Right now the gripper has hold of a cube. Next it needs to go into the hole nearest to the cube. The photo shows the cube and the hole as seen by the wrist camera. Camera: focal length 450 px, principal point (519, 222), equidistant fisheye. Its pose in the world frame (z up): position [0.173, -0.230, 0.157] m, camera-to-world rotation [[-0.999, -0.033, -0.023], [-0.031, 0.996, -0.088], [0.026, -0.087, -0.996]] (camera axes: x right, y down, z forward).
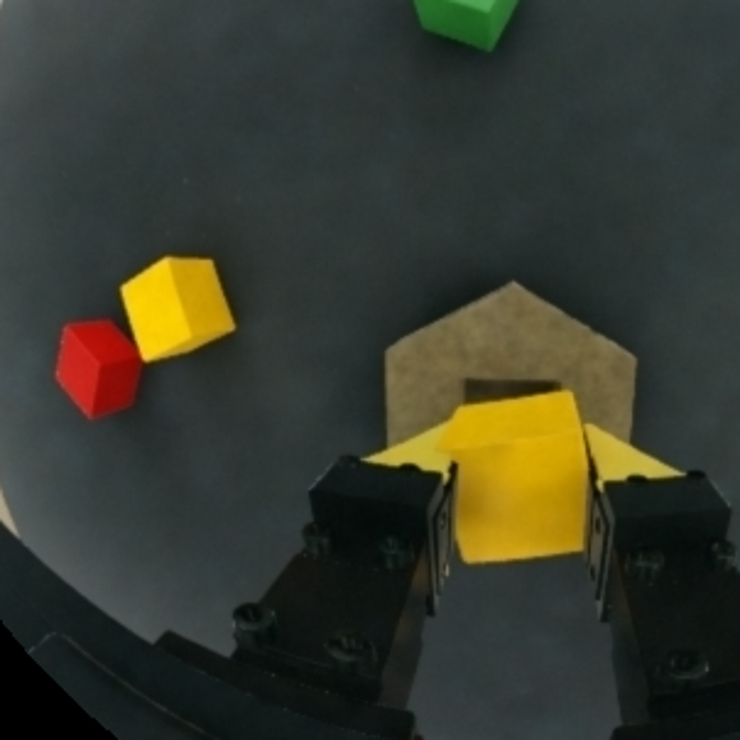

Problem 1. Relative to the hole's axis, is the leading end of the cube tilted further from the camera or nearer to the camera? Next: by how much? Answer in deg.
Further, 0.6°
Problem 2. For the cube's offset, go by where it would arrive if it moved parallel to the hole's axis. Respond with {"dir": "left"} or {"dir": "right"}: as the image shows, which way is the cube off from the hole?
{"dir": "right"}
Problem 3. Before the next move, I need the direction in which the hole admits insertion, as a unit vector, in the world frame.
[0.00, 0.00, -1.00]
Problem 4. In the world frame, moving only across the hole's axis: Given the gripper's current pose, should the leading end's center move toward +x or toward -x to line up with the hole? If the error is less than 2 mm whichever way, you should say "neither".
+x
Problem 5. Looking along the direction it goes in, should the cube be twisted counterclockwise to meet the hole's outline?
No.
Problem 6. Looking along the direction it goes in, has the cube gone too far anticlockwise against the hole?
Yes
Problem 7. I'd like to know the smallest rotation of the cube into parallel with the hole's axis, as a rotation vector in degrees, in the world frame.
[0, -4, 0]
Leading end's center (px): (523, 449)
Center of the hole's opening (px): (509, 427)
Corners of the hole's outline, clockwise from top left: (459, 377), (562, 380), (556, 471), (458, 468)
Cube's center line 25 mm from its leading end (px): (520, 493)
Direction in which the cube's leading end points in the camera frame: [0.04, 0.10, 0.99]
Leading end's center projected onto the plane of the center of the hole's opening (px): (521, 425)
